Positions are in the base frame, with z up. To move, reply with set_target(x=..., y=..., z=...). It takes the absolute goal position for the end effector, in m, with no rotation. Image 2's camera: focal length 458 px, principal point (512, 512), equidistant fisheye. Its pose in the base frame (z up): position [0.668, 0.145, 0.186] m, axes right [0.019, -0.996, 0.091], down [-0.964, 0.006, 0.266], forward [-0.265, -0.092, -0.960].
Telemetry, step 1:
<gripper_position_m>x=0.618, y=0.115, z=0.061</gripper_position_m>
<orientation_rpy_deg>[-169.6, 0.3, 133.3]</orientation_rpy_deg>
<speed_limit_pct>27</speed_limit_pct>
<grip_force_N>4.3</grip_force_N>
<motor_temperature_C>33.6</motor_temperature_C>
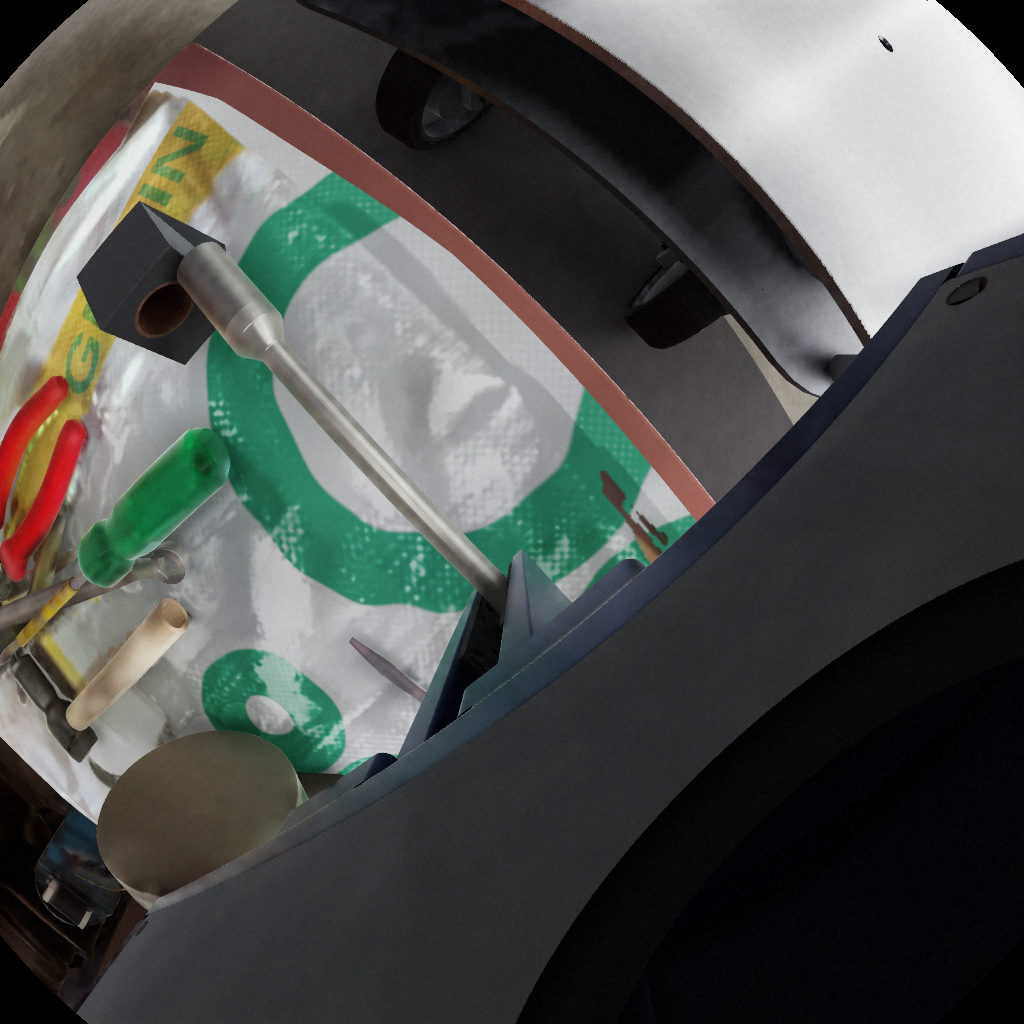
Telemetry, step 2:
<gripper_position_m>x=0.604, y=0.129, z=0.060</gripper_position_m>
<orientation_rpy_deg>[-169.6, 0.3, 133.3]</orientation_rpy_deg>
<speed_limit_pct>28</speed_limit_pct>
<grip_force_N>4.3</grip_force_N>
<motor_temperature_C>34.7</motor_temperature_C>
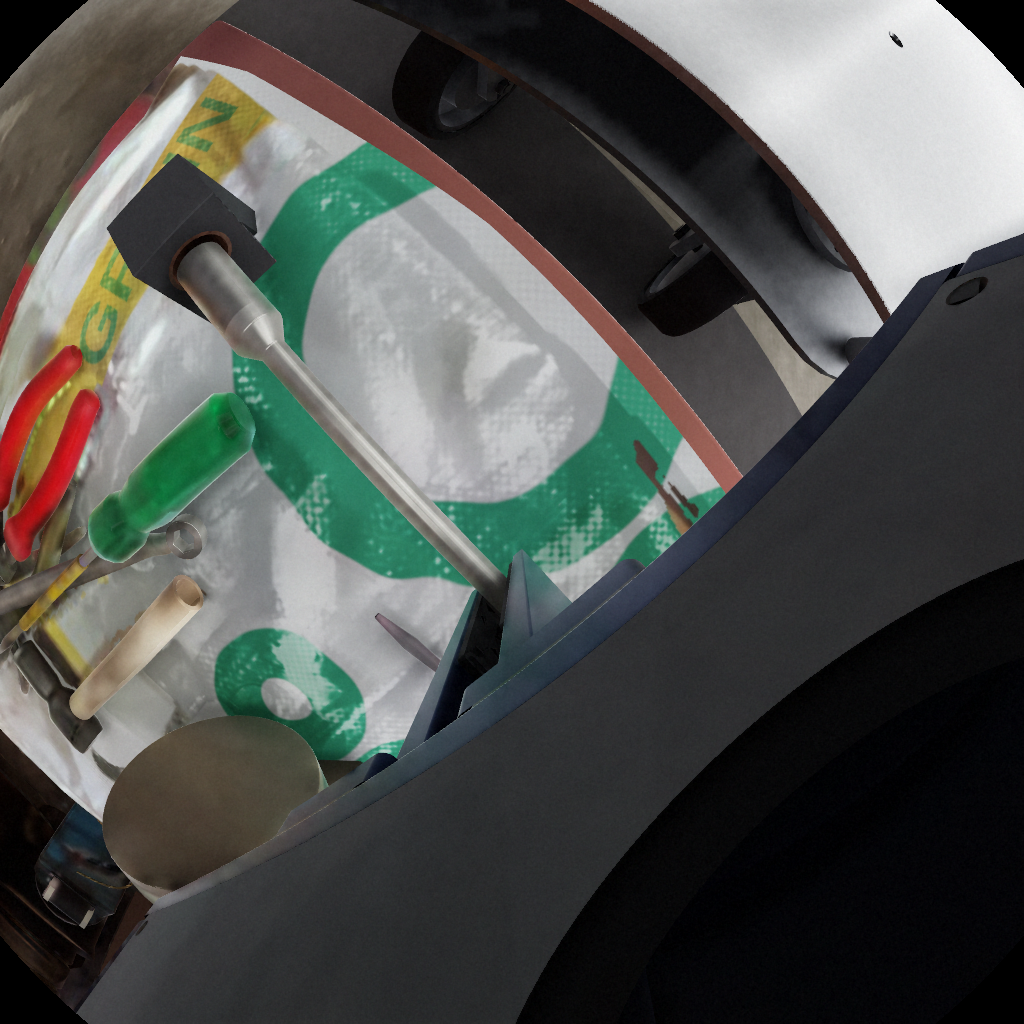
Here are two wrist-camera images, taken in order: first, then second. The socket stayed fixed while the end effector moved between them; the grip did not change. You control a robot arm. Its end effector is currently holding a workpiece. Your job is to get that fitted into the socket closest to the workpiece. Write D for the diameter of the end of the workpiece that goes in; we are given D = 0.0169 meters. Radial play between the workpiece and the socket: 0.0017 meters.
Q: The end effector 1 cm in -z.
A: set_target(x=0.604, y=0.129, z=0.050)
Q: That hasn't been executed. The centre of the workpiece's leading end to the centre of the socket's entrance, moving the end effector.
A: set_target(x=0.606, y=0.131, z=0.057)
